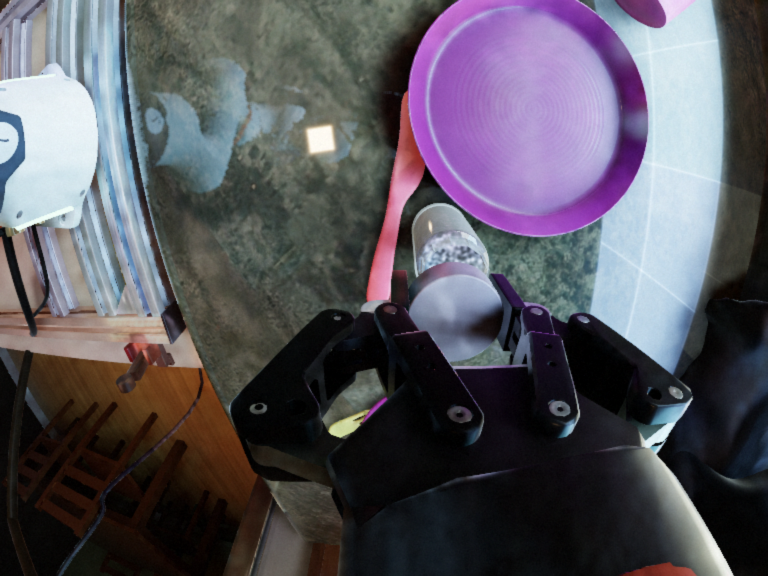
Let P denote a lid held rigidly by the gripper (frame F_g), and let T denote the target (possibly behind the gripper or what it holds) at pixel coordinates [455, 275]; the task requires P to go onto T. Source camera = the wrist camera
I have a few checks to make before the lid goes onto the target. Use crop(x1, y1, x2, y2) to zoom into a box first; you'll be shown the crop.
crop(340, 200, 510, 370)
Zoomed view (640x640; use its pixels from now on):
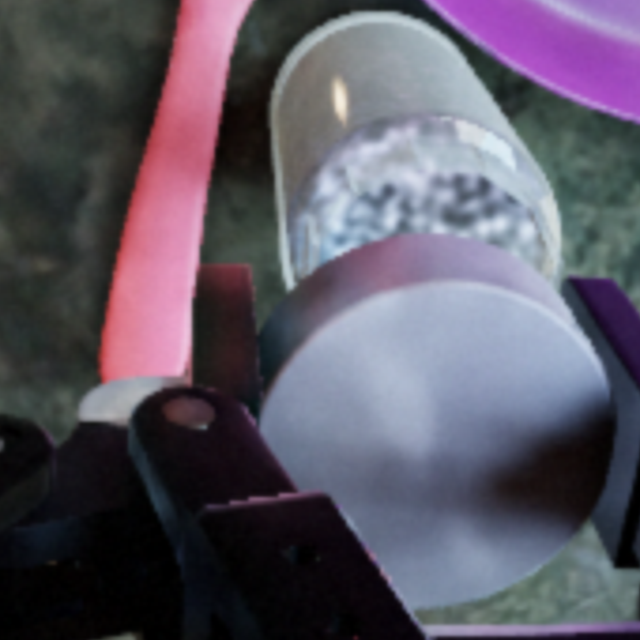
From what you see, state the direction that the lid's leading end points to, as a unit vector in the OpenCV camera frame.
[0.02, -0.41, 0.91]
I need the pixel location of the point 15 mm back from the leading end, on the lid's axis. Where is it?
[436, 458]
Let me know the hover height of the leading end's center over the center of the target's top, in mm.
26.2 mm
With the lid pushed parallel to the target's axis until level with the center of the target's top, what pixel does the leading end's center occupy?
[394, 308]
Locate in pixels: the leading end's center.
[416, 397]
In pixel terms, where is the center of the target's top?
[434, 285]
